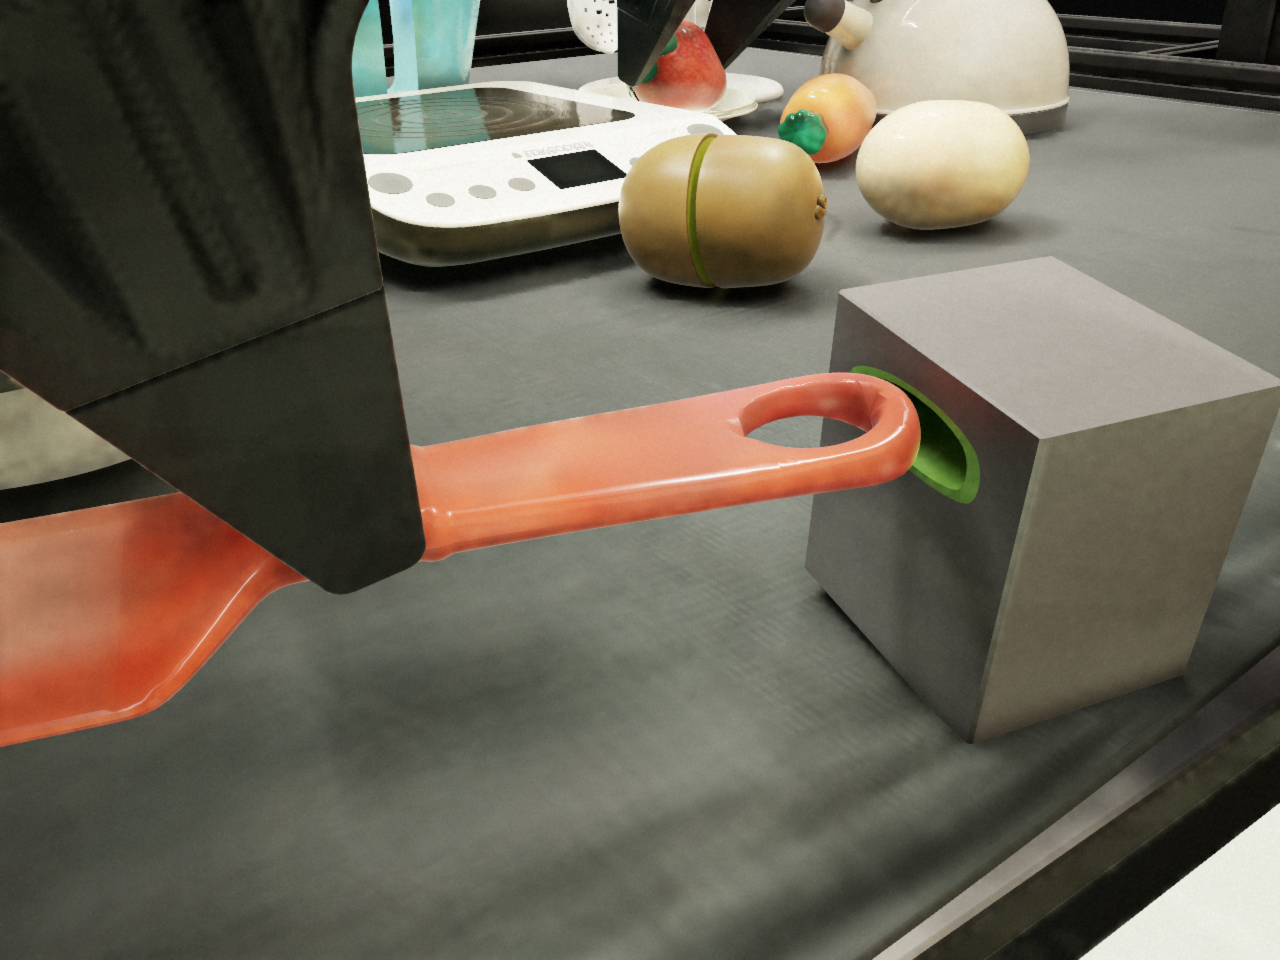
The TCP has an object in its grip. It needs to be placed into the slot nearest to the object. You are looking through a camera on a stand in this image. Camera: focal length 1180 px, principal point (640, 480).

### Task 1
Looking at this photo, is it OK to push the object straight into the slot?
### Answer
Not yet. Shift the object 2.0 mm down in the image and 4.8 mm away from the camera. Then slide it straight in.
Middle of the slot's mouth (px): (908, 426)
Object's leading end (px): (904, 412)
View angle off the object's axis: 58°
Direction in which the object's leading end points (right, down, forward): [0.93, -0.18, 0.32]
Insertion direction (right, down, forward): [0.92, -0.19, 0.34]
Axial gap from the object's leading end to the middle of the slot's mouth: 3.3 mm
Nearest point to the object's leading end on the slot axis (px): (888, 431)
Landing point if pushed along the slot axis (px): (925, 408)
